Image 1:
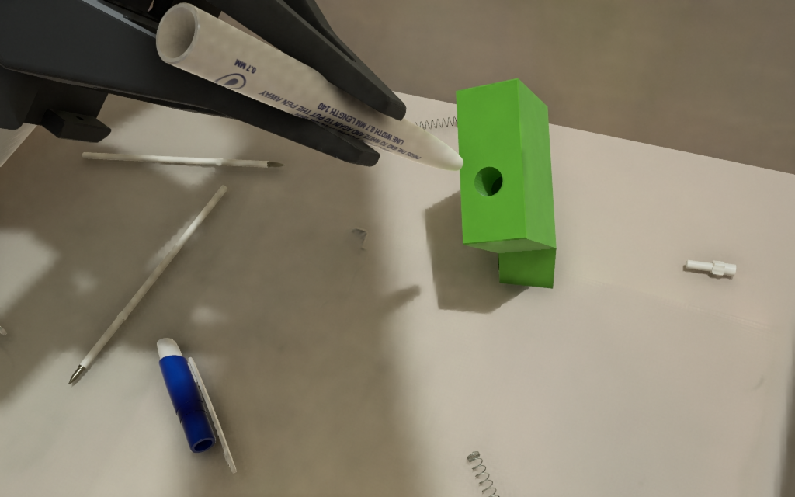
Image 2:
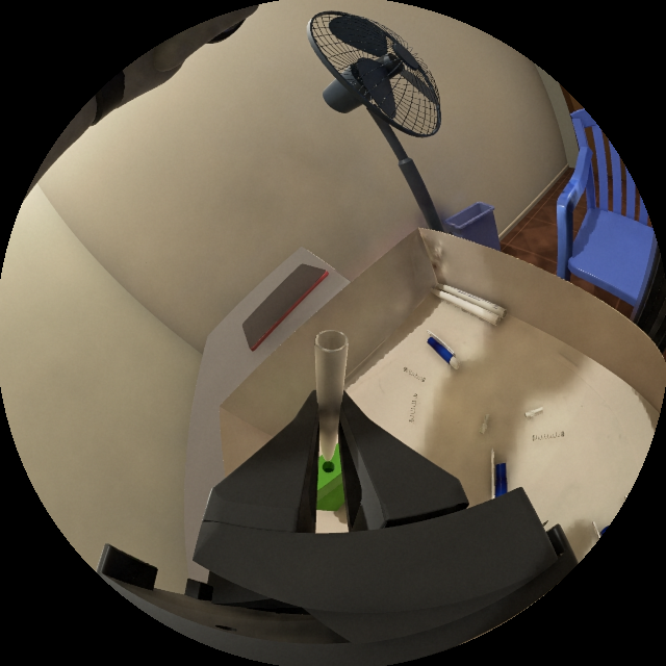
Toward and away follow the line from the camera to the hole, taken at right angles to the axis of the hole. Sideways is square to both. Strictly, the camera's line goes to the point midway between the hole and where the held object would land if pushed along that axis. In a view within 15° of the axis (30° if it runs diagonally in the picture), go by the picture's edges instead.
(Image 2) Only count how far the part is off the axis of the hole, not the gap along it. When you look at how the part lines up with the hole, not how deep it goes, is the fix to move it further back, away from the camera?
Yes

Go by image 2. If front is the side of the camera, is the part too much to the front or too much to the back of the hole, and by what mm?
Too much to the front, 1.8 mm.

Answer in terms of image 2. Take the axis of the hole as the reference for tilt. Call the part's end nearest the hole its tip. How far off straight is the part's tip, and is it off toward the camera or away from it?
3°, away from the camera

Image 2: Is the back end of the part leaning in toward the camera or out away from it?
toward

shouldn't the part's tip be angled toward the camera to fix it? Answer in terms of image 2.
yes
